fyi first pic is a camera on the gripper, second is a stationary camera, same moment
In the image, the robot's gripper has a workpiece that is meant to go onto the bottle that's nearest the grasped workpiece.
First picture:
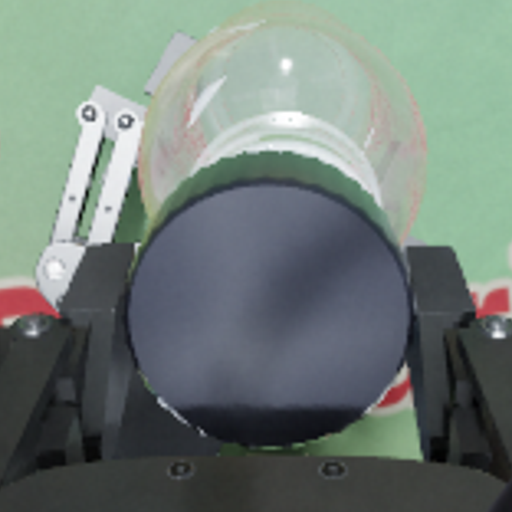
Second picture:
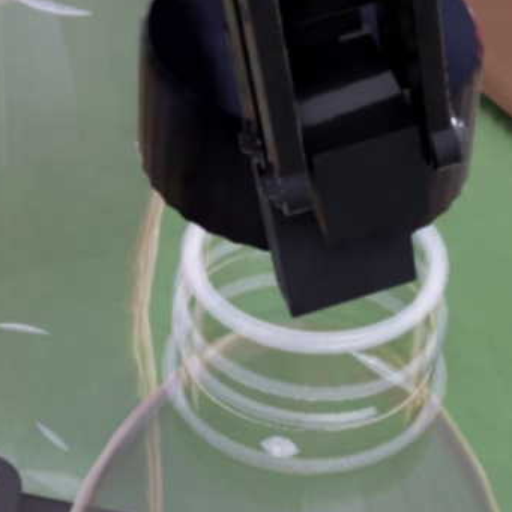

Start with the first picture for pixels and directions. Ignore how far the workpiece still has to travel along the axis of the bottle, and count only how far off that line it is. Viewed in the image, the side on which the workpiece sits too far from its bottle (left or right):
Left
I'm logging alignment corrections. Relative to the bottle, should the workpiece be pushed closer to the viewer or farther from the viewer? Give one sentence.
It should be pushed closer to the viewer.
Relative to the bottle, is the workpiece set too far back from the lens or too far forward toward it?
Too far back from the lens, 1.8 mm.
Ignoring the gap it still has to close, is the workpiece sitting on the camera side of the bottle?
No
